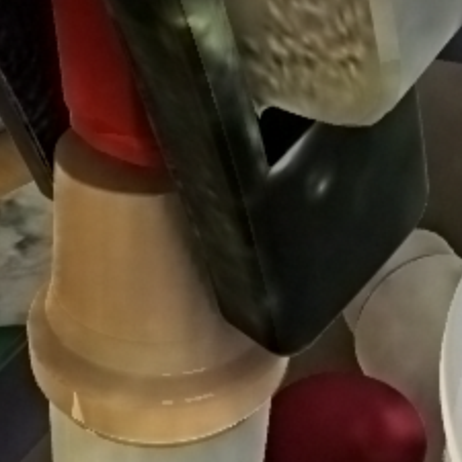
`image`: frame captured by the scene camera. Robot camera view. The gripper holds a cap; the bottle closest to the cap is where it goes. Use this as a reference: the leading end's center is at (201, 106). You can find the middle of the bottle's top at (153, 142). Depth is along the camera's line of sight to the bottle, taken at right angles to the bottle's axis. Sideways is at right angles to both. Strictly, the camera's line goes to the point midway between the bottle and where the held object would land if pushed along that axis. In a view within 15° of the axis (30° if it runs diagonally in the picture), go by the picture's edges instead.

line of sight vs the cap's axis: 66 degrees
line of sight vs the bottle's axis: 63 degrees
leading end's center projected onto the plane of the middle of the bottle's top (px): (202, 125)
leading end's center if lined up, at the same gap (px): (151, 122)

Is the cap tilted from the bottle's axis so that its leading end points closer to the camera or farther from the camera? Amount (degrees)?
closer, 1 degree

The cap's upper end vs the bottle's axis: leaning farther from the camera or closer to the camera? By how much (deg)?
farther, 1 degree

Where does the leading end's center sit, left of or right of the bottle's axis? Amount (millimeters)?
right, 4.4 mm

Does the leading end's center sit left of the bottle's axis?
no

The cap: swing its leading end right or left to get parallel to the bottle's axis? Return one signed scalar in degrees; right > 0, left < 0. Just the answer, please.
1

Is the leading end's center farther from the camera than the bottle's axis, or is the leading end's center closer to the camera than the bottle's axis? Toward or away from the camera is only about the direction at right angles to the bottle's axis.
farther

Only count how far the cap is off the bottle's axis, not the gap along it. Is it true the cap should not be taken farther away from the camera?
Yes
